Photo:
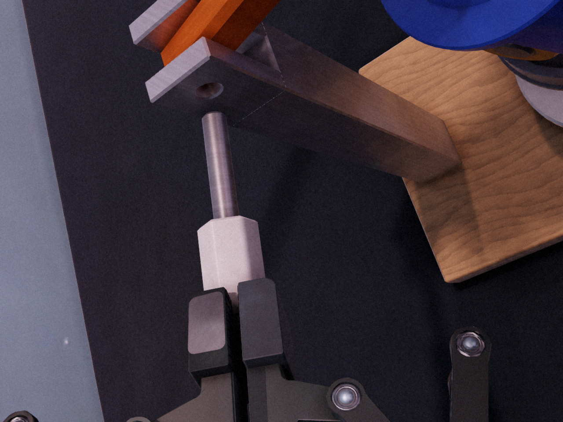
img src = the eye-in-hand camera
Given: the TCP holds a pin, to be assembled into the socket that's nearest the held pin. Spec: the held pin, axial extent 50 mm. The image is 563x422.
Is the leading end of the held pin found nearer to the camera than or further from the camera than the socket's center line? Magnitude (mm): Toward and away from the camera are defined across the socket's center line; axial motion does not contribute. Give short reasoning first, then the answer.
Leading end at (213, 115), socket at (208, 90)
Gap along the axis ≈ 3.6 mm
Pushed straight in, it lands at (209, 102)
Its miss has a component of 11.5 px further from the camera
Scale that way ≈ 2.05 px/mm
Offset = 11.5 / 2.05 = 5.6 mm
So: further, 5.6 mm
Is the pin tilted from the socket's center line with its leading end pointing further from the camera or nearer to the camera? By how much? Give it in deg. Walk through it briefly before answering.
If it were straight, the pin would be seen about 63° from end-on
It's seen about 64° from end-on
Its tail end leans 64 - 63 = 1° further from the camera, so its leading end points nearer to the camera
So: nearer, 1°
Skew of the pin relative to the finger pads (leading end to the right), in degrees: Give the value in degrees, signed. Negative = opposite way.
2
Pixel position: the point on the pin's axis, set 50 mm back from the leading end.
(239, 318)
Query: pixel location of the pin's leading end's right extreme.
(225, 113)
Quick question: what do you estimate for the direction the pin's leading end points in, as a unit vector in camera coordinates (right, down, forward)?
[-0.14, -0.95, 0.29]
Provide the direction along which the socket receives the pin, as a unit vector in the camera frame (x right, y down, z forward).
[-0.30, -0.91, 0.30]
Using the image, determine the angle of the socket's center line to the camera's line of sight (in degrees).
60°
